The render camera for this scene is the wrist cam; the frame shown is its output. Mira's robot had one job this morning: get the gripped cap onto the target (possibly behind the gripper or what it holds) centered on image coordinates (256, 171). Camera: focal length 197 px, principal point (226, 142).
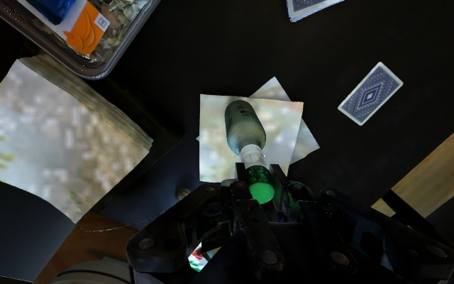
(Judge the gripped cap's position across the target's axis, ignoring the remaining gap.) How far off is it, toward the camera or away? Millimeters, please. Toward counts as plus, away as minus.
+3.8 mm
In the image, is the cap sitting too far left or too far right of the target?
Left
